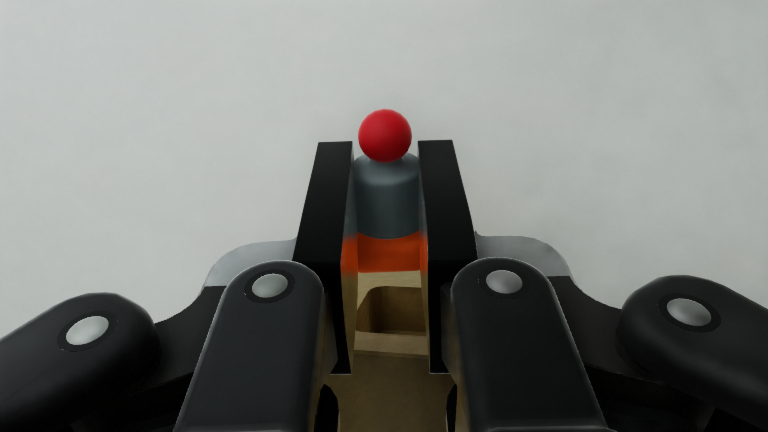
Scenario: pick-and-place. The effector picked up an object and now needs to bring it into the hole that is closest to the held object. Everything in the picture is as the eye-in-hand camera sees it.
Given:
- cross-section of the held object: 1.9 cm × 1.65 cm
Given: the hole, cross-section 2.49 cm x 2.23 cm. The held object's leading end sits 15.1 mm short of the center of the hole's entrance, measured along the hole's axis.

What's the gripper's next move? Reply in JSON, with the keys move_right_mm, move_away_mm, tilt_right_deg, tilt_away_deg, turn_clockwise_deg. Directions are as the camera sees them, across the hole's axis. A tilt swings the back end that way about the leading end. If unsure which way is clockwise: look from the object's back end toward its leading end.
{"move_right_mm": 3.7, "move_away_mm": 3.0, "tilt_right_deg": 0, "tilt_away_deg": 19, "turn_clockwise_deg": 12}
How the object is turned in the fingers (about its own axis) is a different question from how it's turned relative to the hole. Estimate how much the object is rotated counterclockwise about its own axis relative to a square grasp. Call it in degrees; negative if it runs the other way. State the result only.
1
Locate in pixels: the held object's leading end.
(389, 249)
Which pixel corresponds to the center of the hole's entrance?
(407, 308)
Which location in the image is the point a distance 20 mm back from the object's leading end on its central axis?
(385, 165)
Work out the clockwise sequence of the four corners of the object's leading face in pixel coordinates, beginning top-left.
(354, 226), (422, 223), (429, 275), (351, 278)
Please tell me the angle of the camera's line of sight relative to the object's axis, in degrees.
53
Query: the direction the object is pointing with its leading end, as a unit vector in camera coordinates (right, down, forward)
[0.04, 0.83, 0.55]
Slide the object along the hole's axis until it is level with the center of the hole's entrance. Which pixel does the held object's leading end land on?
(391, 314)
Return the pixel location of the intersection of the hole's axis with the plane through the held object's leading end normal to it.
(406, 244)
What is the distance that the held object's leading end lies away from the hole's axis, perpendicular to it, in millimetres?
4.8
